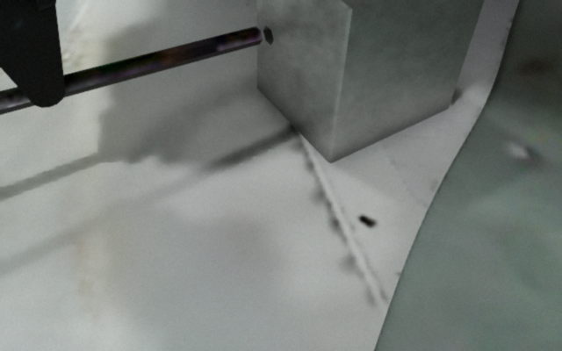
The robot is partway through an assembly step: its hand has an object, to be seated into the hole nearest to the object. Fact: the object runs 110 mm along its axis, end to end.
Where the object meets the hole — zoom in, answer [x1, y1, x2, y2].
[170, 0, 300, 130]
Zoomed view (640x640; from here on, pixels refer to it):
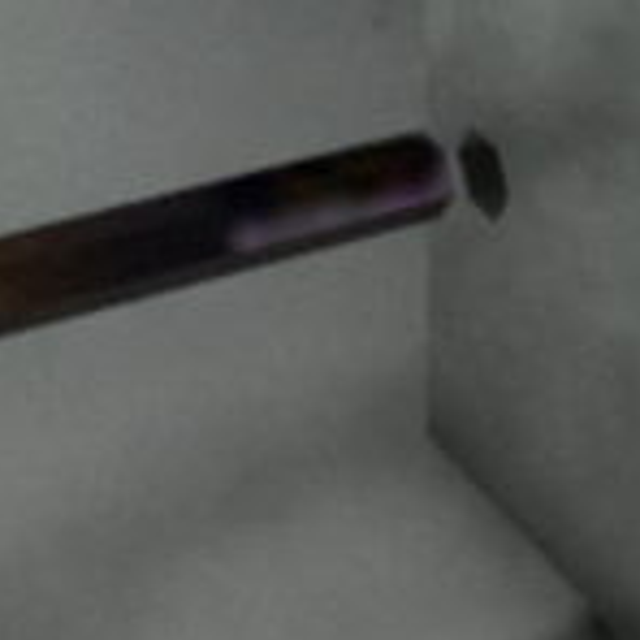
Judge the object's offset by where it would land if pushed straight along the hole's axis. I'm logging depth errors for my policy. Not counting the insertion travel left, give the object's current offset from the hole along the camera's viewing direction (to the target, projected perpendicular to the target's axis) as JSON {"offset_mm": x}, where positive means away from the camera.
{"offset_mm": -1}
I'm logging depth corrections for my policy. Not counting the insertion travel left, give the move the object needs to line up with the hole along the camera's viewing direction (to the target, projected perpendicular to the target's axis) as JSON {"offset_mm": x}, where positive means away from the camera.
{"offset_mm": 1}
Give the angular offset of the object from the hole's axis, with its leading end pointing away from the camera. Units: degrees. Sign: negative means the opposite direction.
3
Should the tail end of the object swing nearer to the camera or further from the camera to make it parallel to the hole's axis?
further
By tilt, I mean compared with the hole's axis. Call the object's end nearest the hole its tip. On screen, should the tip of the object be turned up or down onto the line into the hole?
up
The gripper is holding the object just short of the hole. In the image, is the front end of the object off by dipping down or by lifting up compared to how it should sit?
down
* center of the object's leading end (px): x=431, y=173
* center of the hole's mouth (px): x=482, y=174
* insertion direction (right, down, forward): [0.84, -0.38, 0.39]
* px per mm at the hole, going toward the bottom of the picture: 16.2
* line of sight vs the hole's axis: 63 degrees
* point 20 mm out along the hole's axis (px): x=204, y=267
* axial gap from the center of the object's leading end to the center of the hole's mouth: 4 mm
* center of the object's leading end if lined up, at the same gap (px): x=428, y=192
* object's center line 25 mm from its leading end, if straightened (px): x=70, y=294
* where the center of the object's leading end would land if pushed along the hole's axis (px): x=486, y=155
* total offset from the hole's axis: 2 mm
